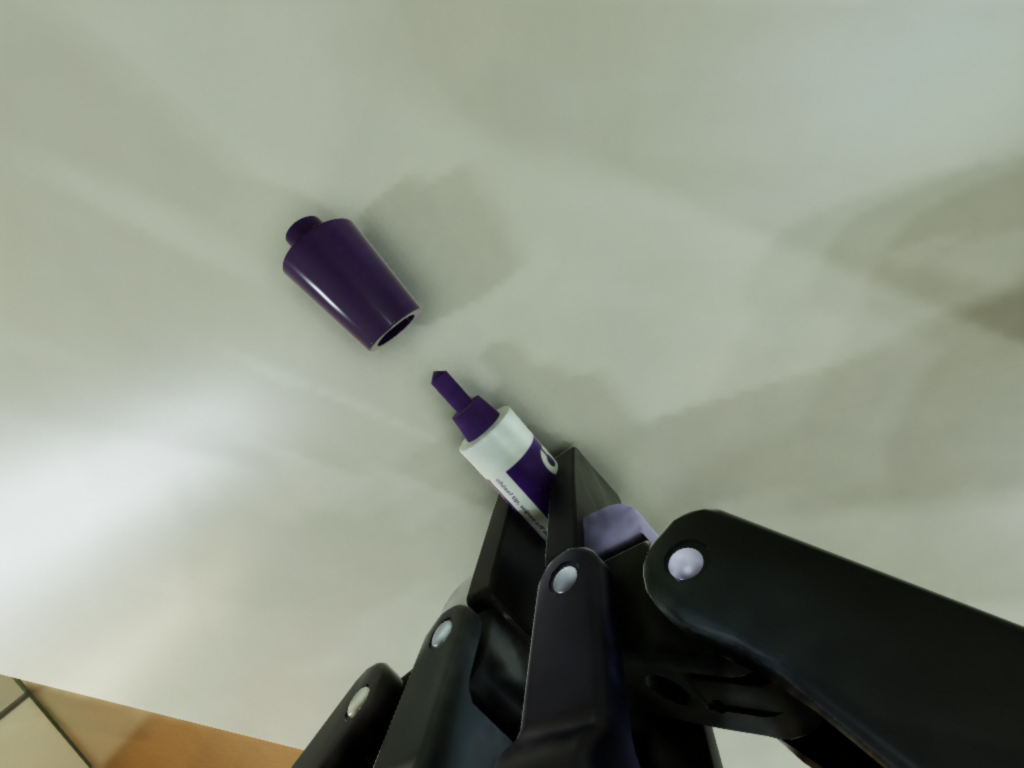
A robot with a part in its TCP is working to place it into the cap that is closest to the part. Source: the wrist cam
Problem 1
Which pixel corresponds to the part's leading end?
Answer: [433, 371]
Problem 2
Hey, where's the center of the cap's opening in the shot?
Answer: [396, 330]
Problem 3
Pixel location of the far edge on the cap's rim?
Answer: [398, 333]
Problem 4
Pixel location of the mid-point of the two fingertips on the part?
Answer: [561, 495]
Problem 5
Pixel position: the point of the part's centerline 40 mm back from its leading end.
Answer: [534, 484]
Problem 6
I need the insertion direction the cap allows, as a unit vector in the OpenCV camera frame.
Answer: [-0.65, -0.74, -0.17]
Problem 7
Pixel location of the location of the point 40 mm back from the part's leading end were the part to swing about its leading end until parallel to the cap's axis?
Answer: [536, 482]
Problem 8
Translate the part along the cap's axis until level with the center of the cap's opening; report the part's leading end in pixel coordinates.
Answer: [396, 331]
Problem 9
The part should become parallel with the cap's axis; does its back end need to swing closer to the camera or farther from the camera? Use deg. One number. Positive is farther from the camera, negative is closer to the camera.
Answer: 0
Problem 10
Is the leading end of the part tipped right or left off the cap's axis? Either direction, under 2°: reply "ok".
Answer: ok
